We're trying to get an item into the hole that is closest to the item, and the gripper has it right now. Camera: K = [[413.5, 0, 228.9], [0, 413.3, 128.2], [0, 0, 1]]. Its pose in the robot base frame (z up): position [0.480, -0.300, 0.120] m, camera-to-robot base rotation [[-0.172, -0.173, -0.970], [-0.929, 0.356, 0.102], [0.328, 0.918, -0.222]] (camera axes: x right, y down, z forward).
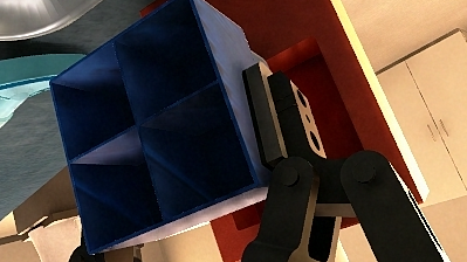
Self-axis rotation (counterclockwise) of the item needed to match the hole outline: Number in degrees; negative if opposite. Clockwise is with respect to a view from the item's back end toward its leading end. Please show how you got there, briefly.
Across its leading end, its midline runs from (204, 79) to (248, 205)
Matched to the hole, that would run from (205, 79) to (247, 206)
So it's rolled about 0°
Final answer: 0
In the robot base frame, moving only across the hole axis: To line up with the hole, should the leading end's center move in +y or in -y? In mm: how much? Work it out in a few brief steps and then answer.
Move down in the image ≈ -2.9 mm, along [-0.14, 0.41, 0.90]
Move away from the camera ≈ -19.6 mm, along [-0.30, 0.85, -0.43]
y: -2.9 × 0.41 + -19.6 × 0.85 = -17.8 mm
Final answer: -y, 17.8 mm
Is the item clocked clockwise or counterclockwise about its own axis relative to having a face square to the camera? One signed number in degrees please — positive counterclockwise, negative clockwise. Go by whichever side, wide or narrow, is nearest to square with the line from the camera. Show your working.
Across its leading end, its midline runs from (204, 79) to (248, 205)
Square to the camera, that would run from (237, 72) to (214, 208)
So it's rolled about 32° counterclockwise
Final answer: 32
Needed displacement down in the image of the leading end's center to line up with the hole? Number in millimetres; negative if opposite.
-2.9
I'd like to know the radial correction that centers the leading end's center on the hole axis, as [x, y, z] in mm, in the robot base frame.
[6.2, -17.9, 5.9]
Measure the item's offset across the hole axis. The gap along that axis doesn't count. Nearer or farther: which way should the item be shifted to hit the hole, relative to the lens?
Nearer
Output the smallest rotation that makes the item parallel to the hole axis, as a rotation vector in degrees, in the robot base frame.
[1, -3, 2]
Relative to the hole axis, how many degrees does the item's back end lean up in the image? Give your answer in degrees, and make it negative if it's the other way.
3
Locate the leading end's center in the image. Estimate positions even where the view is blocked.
(225, 140)
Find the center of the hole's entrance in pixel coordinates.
(274, 136)
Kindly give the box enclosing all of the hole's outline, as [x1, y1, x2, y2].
[192, 34, 378, 231]
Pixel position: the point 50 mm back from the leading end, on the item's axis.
(155, 128)
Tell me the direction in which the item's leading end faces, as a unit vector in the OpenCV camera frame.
[0.45, 0.10, 0.88]
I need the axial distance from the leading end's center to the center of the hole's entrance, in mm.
7.6 mm
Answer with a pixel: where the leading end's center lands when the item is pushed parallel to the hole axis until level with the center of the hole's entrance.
(233, 140)
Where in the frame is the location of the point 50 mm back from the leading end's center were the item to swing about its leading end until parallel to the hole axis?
(153, 136)
